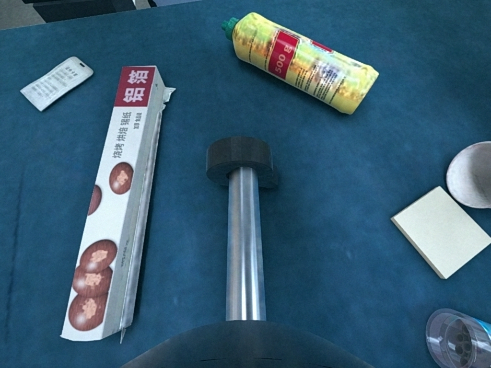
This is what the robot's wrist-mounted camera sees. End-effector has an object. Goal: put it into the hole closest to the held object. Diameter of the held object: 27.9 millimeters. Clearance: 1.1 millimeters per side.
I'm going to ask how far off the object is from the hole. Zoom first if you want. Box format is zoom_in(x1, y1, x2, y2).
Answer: zoom_in(170, 100, 340, 270)
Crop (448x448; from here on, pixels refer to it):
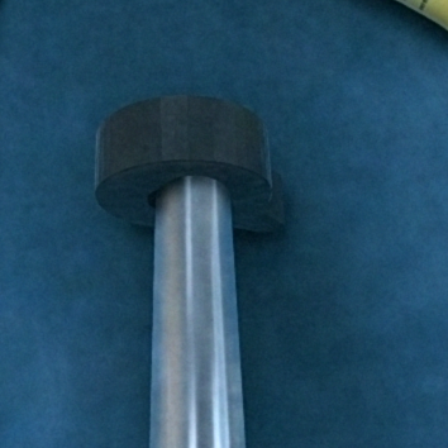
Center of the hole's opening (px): [183, 199]
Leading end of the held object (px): [192, 197]
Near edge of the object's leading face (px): [192, 175]
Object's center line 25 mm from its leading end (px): [194, 255]
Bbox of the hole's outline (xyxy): [146, 184, 220, 213]
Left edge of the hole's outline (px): [146, 200]
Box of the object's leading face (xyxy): [156, 175, 230, 217]
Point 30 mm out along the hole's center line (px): [185, 271]
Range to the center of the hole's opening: 23.4 cm
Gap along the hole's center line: 6 mm
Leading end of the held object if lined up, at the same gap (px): [184, 213]
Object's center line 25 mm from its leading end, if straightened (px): [194, 261]
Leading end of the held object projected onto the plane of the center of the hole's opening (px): [192, 183]
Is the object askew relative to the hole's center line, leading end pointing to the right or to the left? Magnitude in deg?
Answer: Right, 1 degree
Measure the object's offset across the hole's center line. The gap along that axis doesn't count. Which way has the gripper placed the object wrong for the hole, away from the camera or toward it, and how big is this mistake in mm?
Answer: Toward the camera, 16 mm.
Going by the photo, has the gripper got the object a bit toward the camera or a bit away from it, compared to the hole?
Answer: A bit toward the camera, 16 mm.
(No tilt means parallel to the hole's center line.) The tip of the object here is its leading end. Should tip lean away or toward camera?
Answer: toward
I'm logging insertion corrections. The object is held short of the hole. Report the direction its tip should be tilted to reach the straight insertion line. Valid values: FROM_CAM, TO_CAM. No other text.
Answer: TO_CAM
